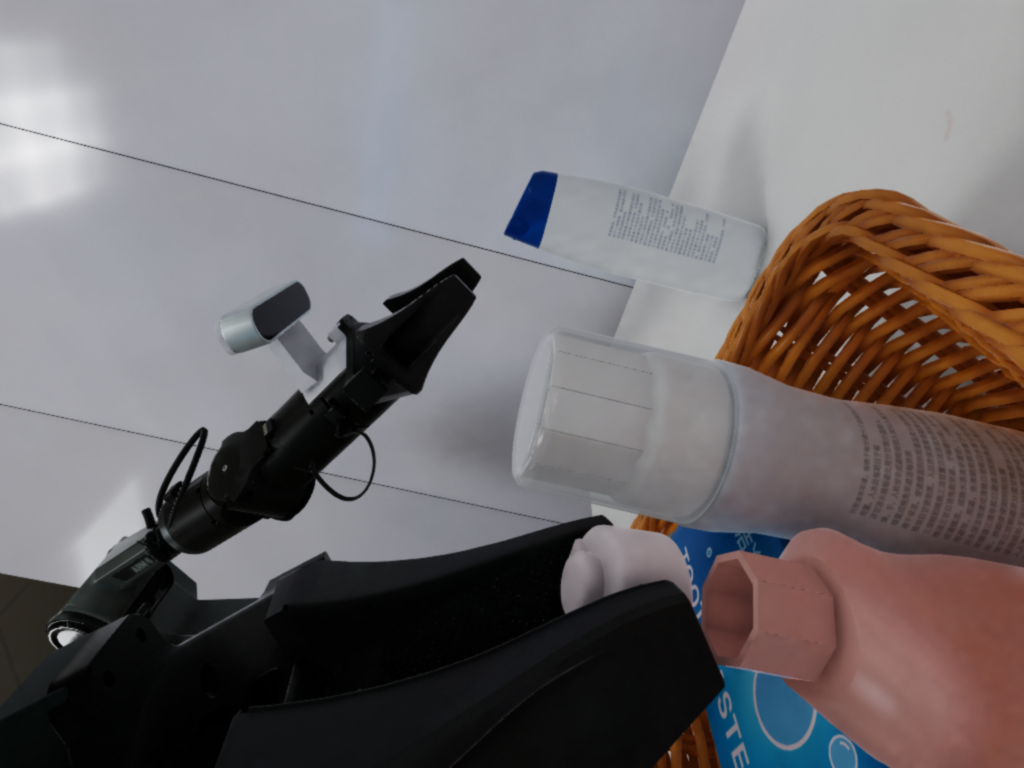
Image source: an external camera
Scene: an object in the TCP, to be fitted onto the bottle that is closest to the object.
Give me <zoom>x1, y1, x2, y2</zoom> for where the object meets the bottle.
<zoom>450, 418, 800, 768</zoom>
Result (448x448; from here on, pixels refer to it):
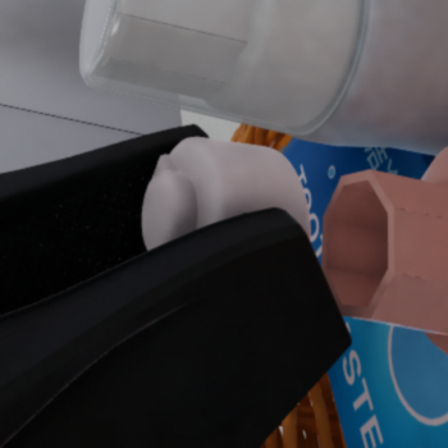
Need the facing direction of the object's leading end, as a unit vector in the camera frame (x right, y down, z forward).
[0.95, 0.19, 0.24]
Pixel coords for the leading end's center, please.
(267, 231)
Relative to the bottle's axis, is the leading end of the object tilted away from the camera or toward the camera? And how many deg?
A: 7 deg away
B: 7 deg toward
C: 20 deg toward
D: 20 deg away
A
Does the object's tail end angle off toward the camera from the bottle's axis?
yes
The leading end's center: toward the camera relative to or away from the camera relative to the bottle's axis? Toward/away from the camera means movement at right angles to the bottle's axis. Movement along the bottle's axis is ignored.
away
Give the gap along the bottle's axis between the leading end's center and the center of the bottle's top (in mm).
7
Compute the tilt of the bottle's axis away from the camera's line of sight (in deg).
61
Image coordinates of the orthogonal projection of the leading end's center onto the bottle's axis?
(310, 233)
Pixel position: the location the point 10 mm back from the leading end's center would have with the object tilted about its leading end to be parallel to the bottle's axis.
(205, 218)
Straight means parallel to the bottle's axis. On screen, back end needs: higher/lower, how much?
Higher, 4°
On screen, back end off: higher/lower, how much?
Lower, 4°
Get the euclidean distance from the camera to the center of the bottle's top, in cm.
11.4 cm
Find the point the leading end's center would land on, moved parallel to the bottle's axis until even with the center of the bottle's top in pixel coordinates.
(306, 239)
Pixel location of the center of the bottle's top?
(355, 243)
